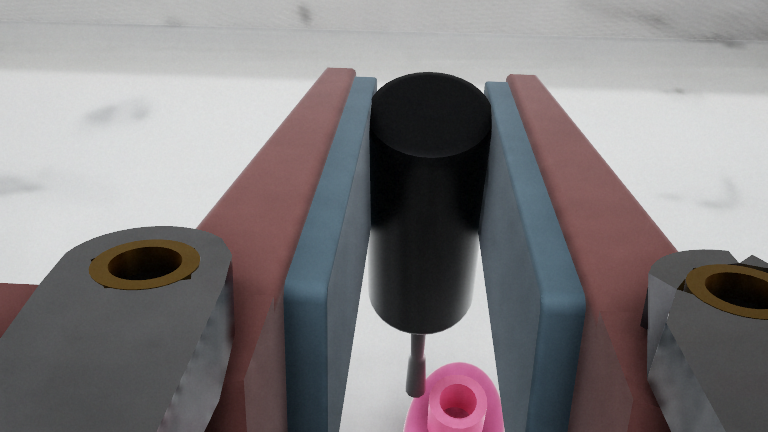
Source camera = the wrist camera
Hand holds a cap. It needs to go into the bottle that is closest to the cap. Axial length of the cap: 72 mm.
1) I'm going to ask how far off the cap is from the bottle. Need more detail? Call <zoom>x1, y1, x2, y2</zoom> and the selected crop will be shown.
<zoom>350, 262, 520, 432</zoom>
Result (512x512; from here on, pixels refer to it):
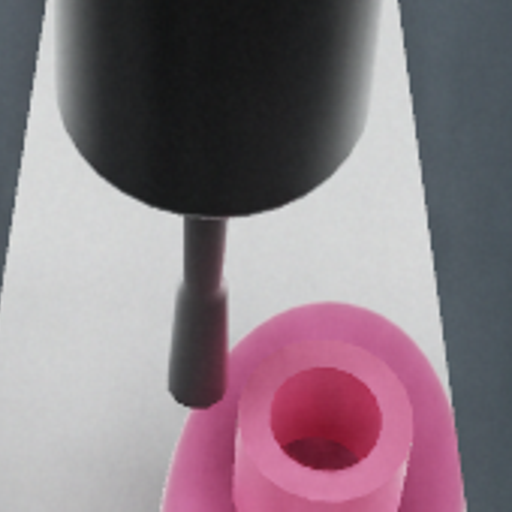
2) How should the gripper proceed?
Shift the cap 8.3 mm right and 1.2 mm to the near side. Then slide it straight in.
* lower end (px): (197, 381)
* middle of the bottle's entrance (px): (325, 418)
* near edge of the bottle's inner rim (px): (321, 471)
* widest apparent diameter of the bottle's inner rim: 113 px
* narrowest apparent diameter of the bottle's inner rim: 103 px
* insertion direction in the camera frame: [0.01, 0.62, 0.78]
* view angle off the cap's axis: 27.3°
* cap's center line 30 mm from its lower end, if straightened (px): (206, 130)
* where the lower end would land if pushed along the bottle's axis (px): (197, 387)
